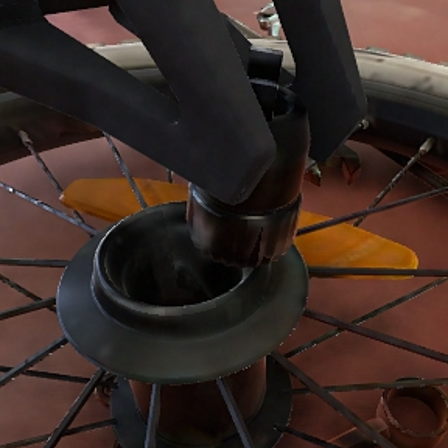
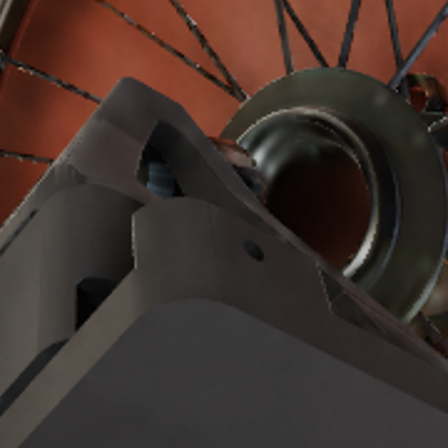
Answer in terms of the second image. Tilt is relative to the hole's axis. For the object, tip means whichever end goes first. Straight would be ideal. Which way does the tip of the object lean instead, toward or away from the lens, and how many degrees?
Toward the lens, 7°
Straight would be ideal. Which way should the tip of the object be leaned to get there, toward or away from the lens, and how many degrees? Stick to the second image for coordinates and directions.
Away from the lens, 7°
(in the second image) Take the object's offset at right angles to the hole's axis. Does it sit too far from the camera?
Yes.
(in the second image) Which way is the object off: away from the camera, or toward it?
away
